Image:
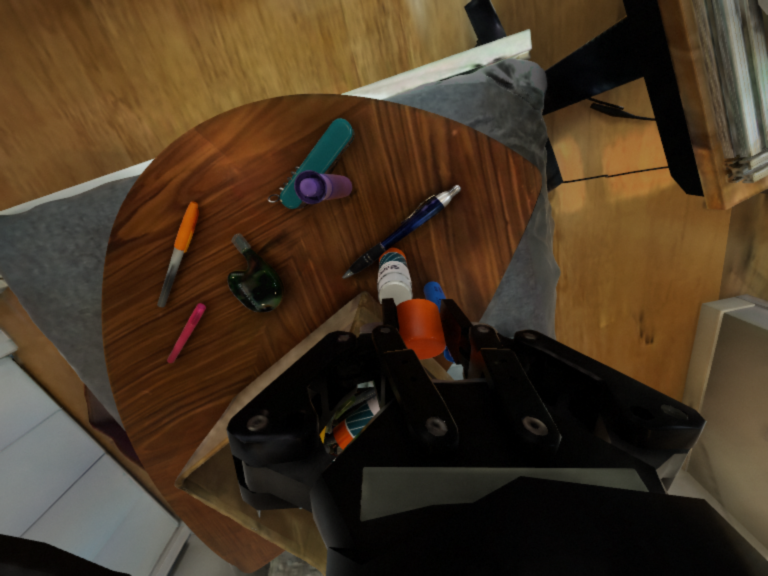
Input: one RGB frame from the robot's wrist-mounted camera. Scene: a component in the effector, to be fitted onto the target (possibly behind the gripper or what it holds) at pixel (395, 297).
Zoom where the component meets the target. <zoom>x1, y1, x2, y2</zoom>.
<zoom>340, 240, 480, 380</zoom>
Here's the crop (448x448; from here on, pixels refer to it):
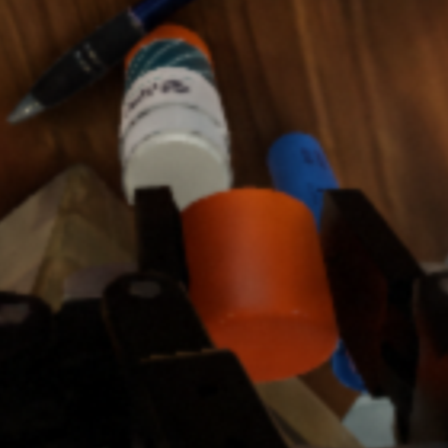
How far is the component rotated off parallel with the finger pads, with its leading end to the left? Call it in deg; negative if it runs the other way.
0
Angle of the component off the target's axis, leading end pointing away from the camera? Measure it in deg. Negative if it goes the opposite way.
-30
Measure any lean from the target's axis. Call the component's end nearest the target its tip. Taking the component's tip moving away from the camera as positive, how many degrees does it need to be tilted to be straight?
30°
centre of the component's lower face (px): (241, 230)
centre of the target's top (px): (178, 184)
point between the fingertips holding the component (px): (241, 235)
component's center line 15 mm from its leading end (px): (250, 299)
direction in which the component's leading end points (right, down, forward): [-0.03, -0.78, 0.63]
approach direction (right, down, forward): [0.02, -0.36, 0.93]
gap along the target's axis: 29 mm
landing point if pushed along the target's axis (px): (230, 172)
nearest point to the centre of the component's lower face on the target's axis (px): (181, 243)
